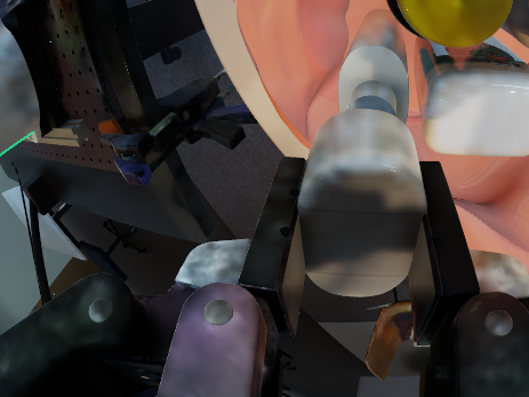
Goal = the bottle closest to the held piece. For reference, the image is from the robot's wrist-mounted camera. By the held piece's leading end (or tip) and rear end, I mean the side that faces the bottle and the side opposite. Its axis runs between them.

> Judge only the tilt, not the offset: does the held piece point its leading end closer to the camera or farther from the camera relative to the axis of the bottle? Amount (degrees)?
2° farther
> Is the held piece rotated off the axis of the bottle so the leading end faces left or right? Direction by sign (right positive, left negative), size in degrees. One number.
-5
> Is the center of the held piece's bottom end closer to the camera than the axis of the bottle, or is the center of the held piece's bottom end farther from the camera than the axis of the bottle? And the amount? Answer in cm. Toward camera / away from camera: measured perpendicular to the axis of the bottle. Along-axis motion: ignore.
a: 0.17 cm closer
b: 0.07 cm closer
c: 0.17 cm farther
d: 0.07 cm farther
c
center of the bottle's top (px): (370, 118)
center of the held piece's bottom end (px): (360, 186)
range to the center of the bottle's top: 11.0 cm
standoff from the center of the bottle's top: 3.44 cm
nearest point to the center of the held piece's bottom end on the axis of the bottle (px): (361, 181)
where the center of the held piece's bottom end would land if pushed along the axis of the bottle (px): (370, 122)
